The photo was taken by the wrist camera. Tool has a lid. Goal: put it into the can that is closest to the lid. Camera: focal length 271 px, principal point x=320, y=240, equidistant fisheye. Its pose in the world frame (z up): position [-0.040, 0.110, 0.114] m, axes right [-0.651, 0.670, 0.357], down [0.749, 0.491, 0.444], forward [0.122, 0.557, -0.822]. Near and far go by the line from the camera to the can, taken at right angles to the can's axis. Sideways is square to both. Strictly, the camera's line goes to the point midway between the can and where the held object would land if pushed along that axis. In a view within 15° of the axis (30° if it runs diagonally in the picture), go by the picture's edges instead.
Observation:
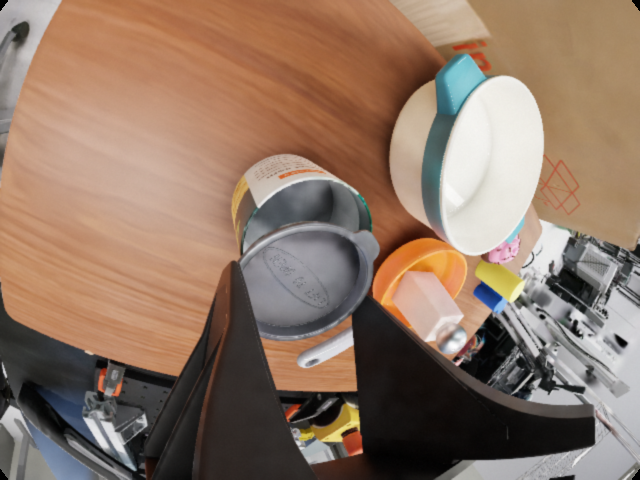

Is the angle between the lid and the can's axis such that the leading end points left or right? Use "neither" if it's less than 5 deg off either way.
neither
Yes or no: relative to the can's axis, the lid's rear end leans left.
yes
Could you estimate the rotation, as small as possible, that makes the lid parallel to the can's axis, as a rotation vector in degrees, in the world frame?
[1, -4, 0]
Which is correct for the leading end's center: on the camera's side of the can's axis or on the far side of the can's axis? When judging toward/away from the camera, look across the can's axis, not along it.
far side
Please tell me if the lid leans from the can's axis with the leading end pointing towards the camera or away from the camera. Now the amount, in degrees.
towards, 2 deg
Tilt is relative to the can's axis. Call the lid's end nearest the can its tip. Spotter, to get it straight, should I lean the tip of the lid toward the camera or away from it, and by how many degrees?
Away from the camera, 2°
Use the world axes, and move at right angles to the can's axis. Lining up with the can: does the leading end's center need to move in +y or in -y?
-y
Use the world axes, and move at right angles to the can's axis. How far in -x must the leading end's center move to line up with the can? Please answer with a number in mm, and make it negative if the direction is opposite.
+15
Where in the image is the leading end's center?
x=299, y=280
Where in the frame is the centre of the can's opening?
x=311, y=246
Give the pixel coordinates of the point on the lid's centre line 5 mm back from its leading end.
x=302, y=287
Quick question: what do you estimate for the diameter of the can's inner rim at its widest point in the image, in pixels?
136 px
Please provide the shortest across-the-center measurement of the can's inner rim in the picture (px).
112 px
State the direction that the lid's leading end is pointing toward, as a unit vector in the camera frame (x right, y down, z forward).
[-0.31, -0.51, 0.80]
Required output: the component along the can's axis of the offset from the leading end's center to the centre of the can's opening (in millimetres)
5 mm
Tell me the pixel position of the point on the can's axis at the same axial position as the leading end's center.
x=315, y=252
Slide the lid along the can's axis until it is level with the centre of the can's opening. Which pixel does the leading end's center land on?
x=296, y=273
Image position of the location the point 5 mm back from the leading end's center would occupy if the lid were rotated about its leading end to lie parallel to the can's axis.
x=303, y=286
